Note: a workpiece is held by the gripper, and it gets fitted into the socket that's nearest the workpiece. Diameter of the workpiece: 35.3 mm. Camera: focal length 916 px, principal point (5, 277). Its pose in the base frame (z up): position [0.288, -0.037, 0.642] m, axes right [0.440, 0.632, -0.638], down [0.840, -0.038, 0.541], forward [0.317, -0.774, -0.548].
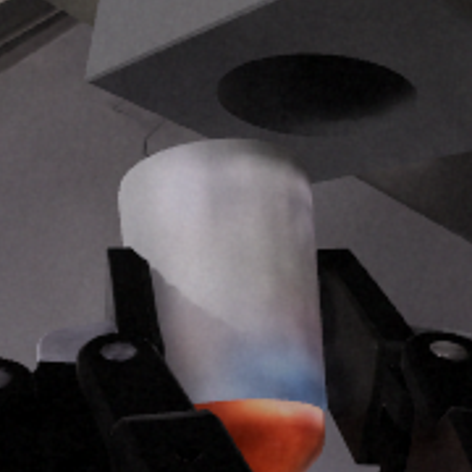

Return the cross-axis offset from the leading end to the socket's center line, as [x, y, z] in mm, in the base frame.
[6.8, 13.6, -6.0]
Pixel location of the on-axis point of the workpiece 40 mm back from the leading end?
(231, 389)
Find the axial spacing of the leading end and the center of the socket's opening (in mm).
18.1 mm
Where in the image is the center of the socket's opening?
(313, 99)
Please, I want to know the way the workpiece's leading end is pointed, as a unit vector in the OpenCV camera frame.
[0.00, -0.93, 0.36]
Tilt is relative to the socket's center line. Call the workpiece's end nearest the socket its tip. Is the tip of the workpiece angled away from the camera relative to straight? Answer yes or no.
yes
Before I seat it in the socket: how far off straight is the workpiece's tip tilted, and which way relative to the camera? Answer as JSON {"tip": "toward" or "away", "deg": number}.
{"tip": "away", "deg": 6.9}
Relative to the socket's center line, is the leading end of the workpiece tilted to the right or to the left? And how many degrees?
left, 12.6°
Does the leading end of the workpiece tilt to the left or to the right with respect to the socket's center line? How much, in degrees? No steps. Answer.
left, 12.6°
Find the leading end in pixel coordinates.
(211, 182)
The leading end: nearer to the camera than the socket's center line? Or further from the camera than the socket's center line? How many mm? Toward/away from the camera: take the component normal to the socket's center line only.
further, 1.1 mm
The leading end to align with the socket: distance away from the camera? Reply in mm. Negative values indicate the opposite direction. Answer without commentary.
-1.1
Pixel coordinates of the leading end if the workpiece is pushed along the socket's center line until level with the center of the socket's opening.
(224, 94)
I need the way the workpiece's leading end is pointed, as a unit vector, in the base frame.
[-0.67, -0.25, -0.70]
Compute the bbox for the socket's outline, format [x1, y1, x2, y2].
[216, 53, 417, 137]
